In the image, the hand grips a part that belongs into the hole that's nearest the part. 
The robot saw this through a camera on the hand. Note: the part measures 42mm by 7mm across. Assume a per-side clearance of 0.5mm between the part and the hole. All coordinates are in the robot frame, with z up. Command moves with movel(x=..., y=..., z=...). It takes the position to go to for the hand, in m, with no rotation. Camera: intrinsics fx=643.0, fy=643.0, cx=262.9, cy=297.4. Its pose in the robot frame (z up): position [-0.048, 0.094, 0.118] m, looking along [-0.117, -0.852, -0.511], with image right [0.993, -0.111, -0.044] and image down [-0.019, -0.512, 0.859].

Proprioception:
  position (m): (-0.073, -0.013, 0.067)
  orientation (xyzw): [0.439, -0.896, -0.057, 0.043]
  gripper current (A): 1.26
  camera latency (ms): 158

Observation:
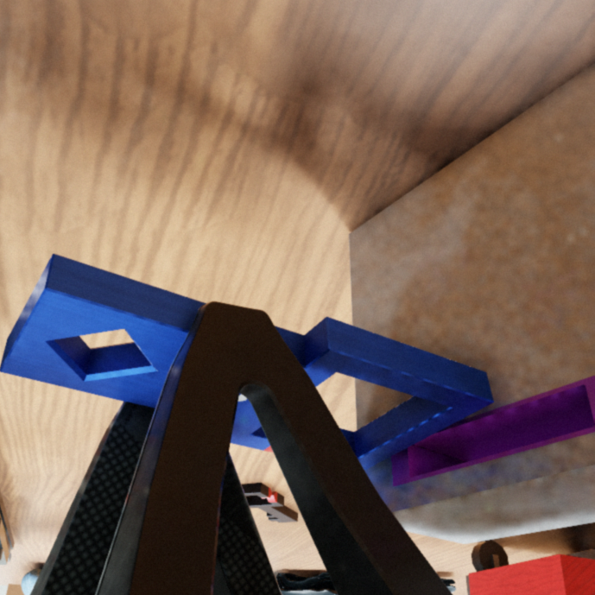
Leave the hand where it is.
movel(x=-0.073, y=-0.013, z=0.067)
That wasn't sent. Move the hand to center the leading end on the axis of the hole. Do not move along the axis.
movel(x=-0.062, y=-0.001, z=0.073)
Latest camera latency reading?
158 ms
